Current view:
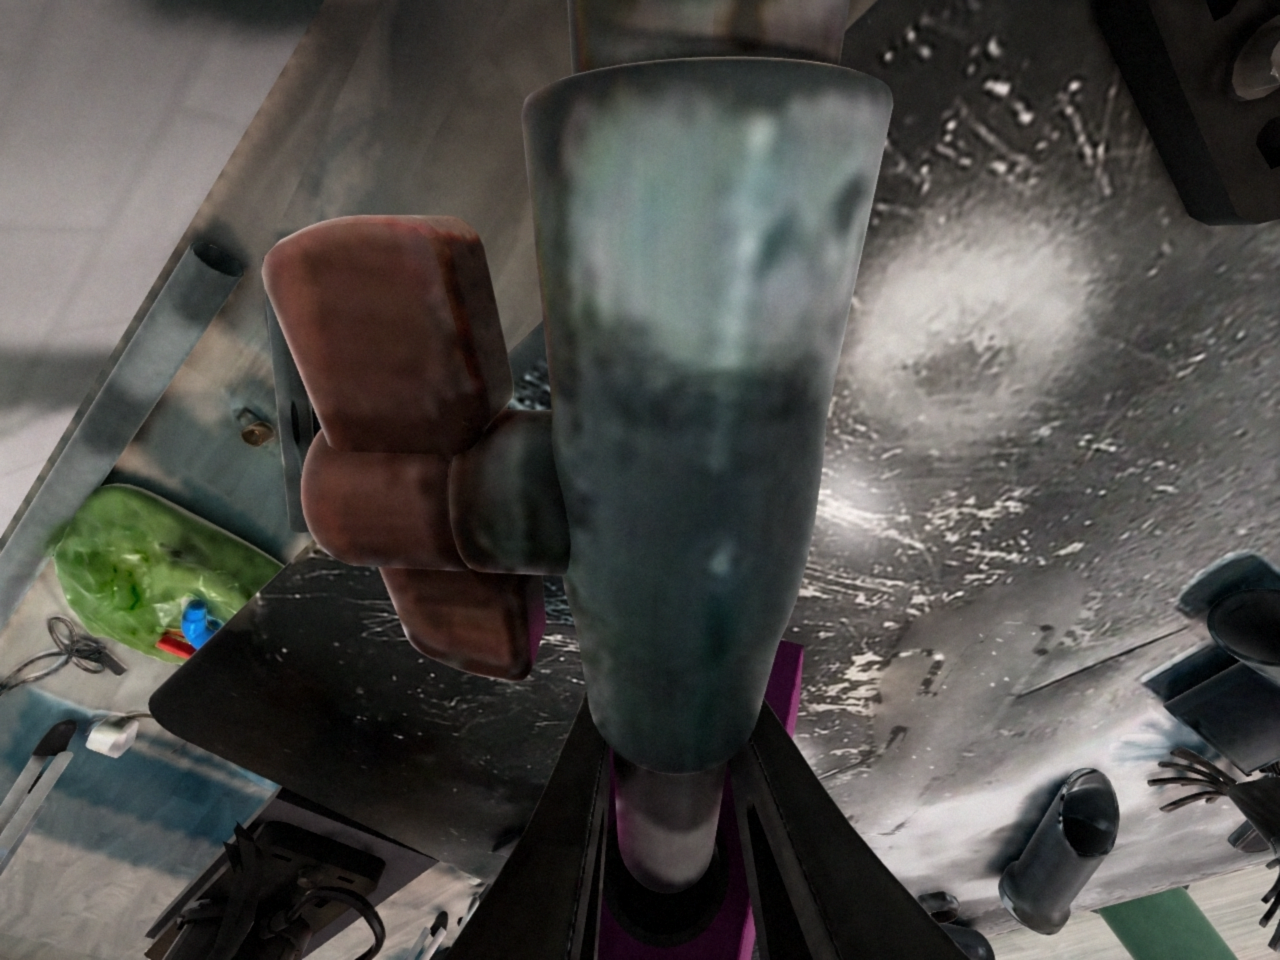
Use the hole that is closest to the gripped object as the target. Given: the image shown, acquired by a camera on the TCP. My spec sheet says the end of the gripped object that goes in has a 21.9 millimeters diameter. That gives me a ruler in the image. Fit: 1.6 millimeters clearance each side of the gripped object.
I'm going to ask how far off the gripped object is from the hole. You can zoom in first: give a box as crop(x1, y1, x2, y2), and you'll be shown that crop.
crop(450, 500, 910, 960)
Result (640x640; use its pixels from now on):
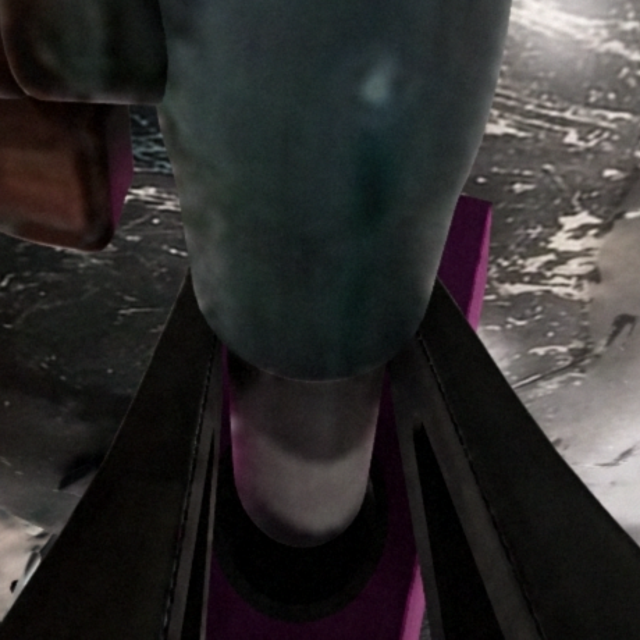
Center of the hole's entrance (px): (297, 500)
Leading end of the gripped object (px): (300, 463)
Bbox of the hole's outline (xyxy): [220, 417, 375, 603]
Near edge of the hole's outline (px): (313, 602)
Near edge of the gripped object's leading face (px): (314, 547)
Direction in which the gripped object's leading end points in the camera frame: [0.01, 0.87, 0.50]
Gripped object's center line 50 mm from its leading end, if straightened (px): (266, 259)
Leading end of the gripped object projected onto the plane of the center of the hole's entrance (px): (301, 474)
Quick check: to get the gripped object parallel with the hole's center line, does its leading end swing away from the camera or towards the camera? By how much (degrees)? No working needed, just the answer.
Towards, 3°
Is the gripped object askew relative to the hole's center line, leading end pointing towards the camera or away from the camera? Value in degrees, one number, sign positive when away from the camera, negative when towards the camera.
3
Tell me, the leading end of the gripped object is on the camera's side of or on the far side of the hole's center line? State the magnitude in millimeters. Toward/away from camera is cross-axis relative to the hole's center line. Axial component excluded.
Far side, 3.4 mm
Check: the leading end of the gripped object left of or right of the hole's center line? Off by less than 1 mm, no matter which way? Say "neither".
Right
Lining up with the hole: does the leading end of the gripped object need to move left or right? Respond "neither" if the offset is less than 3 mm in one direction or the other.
neither
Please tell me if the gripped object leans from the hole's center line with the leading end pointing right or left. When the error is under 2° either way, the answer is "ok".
Left
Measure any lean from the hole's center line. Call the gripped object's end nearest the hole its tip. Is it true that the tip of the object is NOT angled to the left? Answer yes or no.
no
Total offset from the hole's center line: 3.8 mm
